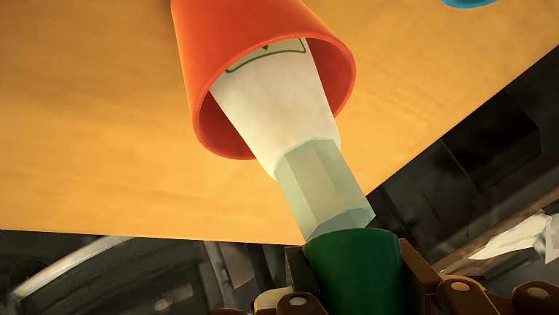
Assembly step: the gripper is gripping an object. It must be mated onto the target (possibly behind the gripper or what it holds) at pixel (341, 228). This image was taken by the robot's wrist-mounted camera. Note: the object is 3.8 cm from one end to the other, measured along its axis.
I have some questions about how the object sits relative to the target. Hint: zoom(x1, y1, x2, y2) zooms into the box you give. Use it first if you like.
zoom(250, 135, 430, 315)
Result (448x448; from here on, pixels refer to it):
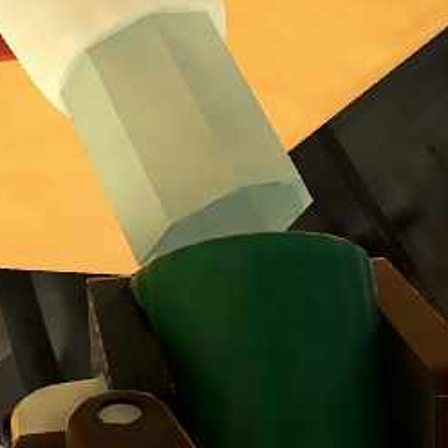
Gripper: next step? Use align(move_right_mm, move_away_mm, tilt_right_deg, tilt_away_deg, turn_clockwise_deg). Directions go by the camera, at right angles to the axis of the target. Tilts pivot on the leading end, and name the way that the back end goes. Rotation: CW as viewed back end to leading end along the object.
align(-0.3, 3.4, 19, 0, 0)
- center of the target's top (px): [227, 233]
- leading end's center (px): [248, 267]
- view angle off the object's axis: 73°
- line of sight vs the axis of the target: 70°
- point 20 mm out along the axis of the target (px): [290, 354]
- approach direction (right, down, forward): [-0.37, -0.77, 0.52]
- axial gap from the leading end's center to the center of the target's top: 7.3 mm
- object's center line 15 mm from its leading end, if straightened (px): [297, 362]
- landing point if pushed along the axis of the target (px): [225, 225]
